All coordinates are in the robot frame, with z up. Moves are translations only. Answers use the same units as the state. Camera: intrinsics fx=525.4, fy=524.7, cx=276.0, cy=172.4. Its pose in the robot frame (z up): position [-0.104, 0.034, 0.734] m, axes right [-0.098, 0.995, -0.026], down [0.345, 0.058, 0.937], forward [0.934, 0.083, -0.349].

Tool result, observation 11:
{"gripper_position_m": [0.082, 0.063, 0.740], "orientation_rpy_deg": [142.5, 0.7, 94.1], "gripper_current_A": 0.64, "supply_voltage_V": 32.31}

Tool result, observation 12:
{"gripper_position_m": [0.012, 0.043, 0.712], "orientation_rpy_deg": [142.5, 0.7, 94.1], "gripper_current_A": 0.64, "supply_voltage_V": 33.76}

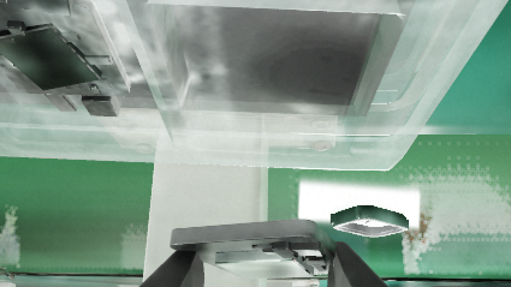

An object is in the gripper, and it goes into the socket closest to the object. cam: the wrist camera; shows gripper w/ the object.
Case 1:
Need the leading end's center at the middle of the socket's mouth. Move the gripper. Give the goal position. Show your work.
Now at [0.012, 0.043, 0.712]
Move by [-0.003, 0.000, -0.034]
x: 0.012 - 0.003 = 0.009
y: 0.043 + 0.000 = 0.043
z: 0.712 - 0.034 = 0.678
=> [0.009, 0.043, 0.678]

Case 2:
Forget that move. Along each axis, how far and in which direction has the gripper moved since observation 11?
[-0.070, -0.020, -0.028]

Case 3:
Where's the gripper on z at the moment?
0.712
